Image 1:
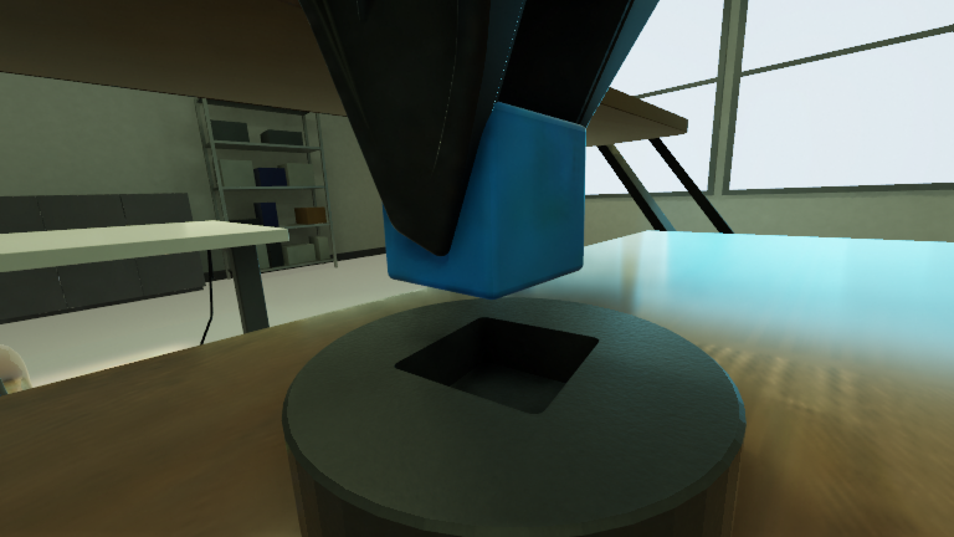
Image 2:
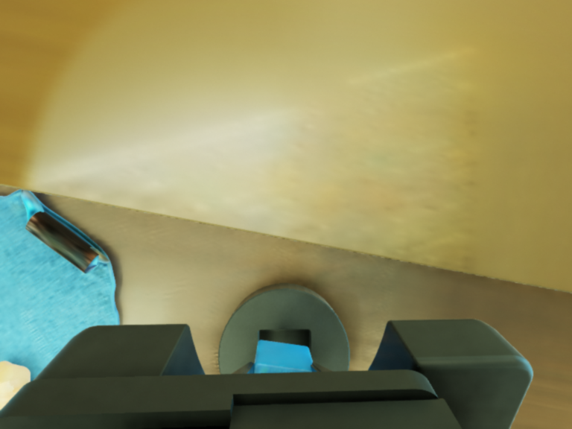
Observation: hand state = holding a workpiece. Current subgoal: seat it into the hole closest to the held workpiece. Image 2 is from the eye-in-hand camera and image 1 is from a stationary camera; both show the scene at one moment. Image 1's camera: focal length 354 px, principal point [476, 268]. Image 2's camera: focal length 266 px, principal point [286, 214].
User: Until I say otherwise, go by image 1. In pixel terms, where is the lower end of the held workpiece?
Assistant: [487, 274]

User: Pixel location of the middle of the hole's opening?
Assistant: [502, 351]

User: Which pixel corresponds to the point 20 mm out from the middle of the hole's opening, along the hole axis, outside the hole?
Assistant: [499, 261]

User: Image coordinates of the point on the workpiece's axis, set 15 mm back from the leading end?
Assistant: [484, 200]

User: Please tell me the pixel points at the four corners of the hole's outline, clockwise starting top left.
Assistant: [389, 366], [482, 316], [601, 338], [539, 417]

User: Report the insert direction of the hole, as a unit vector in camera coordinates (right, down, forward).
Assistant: [0.04, 0.98, 0.20]

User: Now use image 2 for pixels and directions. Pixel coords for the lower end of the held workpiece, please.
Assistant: [280, 367]

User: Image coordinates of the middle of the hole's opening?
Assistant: [284, 355]

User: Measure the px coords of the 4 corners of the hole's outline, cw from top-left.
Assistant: [257, 329], [311, 329], [311, 382], [257, 382]

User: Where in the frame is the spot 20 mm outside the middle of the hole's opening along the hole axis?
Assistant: [285, 372]

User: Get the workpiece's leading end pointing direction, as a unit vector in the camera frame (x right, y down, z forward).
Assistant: [-0.04, 0.07, 1.00]

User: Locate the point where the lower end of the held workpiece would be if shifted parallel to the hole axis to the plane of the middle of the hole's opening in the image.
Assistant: [280, 353]

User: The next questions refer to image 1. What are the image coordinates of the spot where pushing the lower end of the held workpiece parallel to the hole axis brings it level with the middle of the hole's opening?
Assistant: [489, 355]

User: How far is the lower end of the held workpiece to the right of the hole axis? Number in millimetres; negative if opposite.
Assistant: -2.7

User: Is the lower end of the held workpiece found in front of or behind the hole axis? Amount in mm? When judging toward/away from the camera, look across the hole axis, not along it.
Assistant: 1.6 mm in front

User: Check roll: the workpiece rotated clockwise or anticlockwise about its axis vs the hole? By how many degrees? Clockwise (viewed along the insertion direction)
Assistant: 9° clockwise

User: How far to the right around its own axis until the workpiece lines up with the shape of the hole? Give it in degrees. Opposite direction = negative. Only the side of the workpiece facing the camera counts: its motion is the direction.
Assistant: +9

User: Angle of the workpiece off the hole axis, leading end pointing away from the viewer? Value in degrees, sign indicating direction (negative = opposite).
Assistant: -1
